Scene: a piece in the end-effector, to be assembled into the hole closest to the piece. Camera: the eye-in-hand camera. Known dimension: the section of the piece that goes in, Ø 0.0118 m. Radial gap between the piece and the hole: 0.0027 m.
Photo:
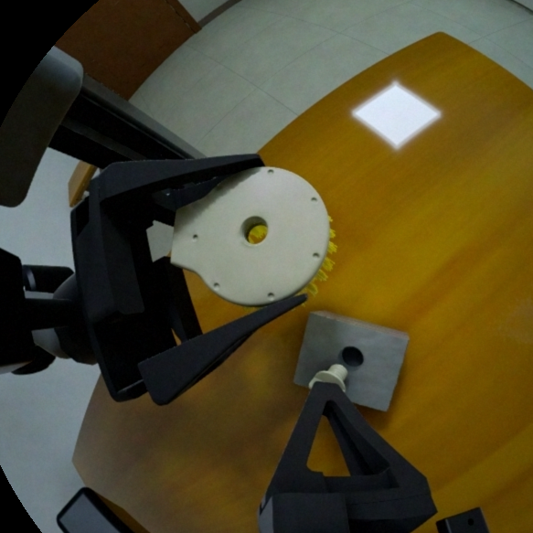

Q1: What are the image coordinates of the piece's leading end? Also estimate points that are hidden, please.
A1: [339, 370]
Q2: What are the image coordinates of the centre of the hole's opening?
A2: [350, 359]
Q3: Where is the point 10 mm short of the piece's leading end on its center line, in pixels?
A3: [332, 379]
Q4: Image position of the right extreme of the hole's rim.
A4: [363, 359]
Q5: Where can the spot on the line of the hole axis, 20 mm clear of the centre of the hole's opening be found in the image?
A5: [344, 366]
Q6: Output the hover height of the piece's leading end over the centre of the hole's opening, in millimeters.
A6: 6.5 mm
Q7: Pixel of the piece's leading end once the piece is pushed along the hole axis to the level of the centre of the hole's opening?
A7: [341, 368]
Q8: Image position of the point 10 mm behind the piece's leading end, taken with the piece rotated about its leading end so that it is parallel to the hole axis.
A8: [336, 374]
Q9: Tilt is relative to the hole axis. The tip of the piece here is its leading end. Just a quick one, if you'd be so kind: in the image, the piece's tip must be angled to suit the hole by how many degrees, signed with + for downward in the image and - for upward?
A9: +22°
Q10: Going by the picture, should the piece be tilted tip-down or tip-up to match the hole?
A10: tip-down
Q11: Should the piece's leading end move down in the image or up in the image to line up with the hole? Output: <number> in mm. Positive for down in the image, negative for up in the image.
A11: -6.5
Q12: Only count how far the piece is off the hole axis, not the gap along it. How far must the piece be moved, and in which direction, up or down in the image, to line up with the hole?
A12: 6.5 mm up
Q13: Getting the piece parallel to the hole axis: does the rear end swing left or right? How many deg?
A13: right, 12°
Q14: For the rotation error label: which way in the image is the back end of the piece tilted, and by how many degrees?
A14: Left, 12°
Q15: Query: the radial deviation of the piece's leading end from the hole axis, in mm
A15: 8.7 mm
